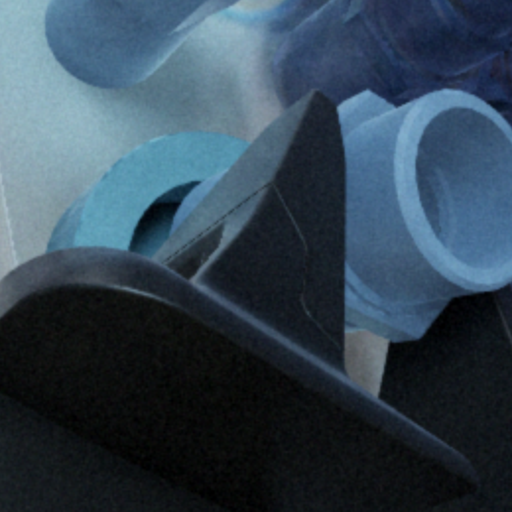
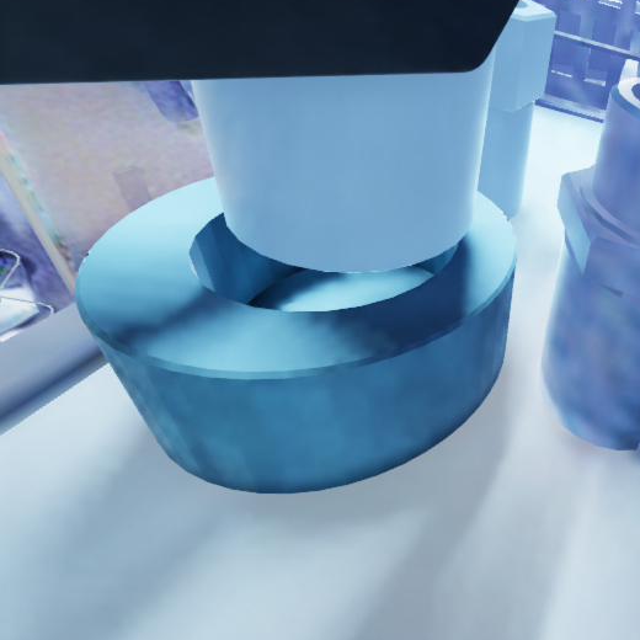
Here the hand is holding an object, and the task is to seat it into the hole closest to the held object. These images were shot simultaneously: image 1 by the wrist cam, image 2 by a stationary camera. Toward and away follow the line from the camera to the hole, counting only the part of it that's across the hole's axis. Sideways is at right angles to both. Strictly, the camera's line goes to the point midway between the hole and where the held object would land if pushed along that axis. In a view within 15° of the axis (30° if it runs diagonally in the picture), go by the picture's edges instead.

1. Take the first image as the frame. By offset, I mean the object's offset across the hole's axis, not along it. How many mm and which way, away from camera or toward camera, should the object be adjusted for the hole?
3.5 mm toward the camera.

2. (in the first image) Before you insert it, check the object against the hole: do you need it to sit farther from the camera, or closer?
Closer

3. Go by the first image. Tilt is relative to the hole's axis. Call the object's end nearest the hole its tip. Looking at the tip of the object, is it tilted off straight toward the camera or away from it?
Toward

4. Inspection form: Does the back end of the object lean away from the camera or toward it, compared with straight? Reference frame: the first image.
The back end leans 4° away from the camera.

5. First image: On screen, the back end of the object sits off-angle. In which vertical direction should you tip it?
Up

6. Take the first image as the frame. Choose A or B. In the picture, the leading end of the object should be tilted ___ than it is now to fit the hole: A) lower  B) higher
A

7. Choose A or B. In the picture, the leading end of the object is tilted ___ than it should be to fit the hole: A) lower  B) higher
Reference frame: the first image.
B
